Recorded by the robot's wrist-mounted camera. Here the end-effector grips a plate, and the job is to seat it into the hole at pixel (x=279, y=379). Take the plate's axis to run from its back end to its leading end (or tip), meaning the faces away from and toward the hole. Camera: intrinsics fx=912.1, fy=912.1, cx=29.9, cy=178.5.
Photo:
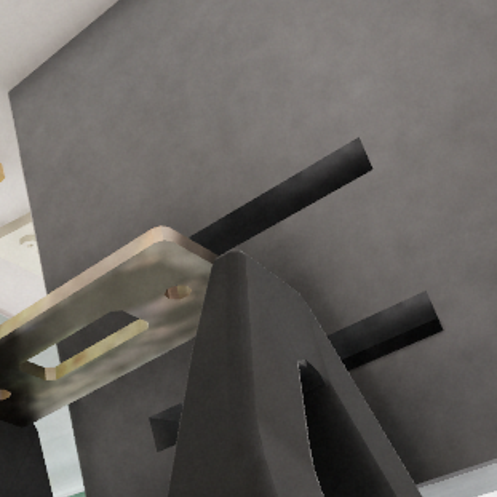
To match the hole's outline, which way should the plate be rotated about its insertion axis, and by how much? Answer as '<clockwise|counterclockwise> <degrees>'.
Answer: clockwise 2
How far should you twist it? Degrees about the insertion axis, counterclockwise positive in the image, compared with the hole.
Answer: -2
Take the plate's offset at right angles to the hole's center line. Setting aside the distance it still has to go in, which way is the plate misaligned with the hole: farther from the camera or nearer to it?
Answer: Farther
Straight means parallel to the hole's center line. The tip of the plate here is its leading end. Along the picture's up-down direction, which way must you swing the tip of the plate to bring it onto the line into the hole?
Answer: Upward
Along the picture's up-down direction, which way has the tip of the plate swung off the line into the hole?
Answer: Downward
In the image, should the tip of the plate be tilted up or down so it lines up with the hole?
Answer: up
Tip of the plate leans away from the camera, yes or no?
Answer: No
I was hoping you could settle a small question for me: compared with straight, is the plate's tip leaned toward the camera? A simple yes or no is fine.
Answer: Yes
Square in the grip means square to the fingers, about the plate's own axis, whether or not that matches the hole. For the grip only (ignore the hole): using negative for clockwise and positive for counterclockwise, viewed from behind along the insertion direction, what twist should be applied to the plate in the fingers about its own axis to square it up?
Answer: -2°
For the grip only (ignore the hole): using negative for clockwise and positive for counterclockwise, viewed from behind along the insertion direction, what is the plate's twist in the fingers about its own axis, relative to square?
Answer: 2°
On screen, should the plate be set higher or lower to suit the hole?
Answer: higher
